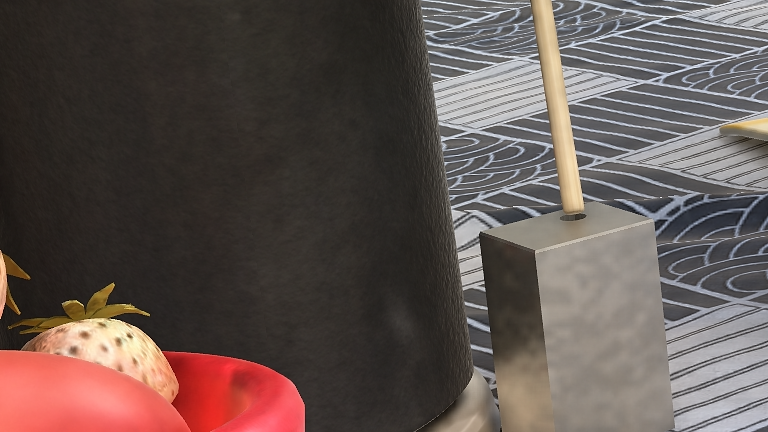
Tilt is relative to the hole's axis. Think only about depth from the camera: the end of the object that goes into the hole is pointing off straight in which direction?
Toward the camera

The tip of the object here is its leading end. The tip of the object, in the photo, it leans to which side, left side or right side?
right

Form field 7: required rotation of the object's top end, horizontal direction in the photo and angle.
Right, 2.7°
